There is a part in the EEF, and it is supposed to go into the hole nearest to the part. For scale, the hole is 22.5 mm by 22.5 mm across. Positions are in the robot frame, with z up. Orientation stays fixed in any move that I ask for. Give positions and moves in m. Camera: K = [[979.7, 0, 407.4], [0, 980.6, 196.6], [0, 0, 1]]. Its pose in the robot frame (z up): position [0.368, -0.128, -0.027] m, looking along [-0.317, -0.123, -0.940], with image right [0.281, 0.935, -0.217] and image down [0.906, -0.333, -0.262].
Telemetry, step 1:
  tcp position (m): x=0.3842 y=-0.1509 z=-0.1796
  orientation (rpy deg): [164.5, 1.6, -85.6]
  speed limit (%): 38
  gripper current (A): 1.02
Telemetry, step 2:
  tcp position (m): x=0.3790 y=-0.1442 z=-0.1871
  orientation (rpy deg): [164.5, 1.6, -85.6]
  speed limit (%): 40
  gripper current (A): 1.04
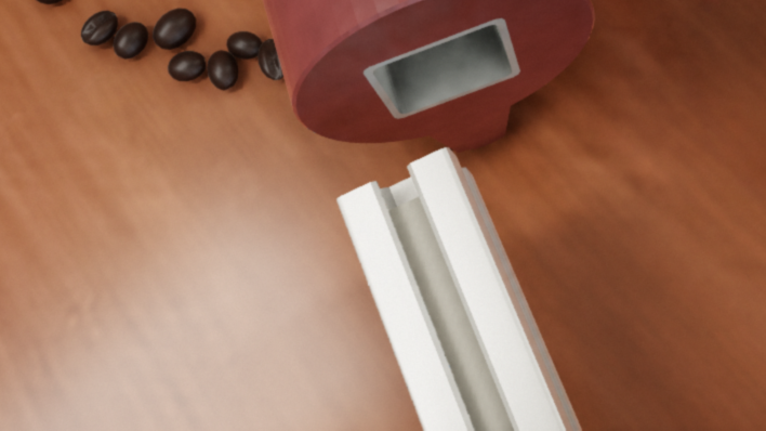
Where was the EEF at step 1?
x=0.3842 y=-0.1509 z=-0.1796

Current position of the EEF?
x=0.3790 y=-0.1442 z=-0.1871
